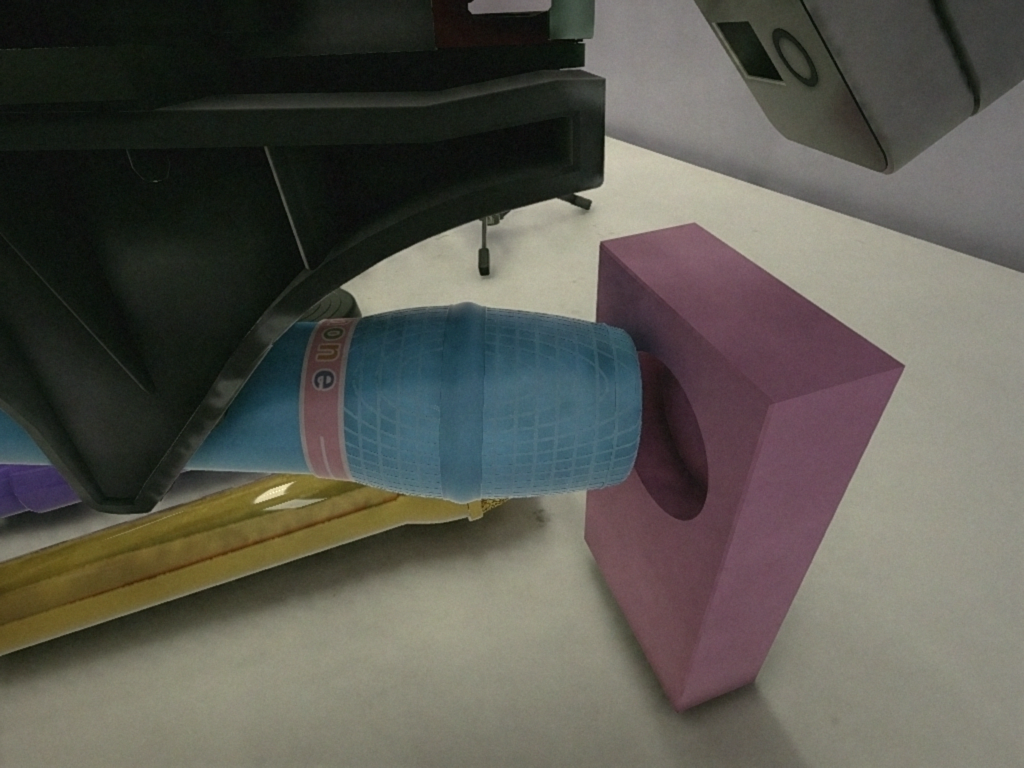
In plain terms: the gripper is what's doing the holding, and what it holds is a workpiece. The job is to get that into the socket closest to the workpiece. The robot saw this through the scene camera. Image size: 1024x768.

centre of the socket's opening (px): [656, 435]
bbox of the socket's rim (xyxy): [617, 351, 708, 520]
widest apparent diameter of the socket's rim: 177 px
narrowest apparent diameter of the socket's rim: 75 px
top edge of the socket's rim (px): [631, 353]
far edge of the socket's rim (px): [624, 442]
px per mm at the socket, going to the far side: 1.8
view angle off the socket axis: 65.0°
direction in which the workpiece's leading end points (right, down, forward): [1.00, 0.03, 0.04]
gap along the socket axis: 6.3 mm
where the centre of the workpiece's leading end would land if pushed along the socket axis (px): [651, 399]
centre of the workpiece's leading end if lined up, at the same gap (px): [633, 442]

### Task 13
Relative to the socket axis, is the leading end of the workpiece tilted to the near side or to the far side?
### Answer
near side

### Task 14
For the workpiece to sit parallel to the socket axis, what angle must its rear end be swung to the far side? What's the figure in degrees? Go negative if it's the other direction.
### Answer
-8.4

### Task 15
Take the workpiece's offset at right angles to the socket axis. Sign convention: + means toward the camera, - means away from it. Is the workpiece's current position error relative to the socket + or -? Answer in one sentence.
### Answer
The error is +.

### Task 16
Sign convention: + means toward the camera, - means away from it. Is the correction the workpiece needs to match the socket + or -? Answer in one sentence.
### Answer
The correction is -.

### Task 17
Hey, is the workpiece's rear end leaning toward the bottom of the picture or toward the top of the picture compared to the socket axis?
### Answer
up

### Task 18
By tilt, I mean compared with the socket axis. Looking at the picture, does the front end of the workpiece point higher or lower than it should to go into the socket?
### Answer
lower
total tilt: 18.6°
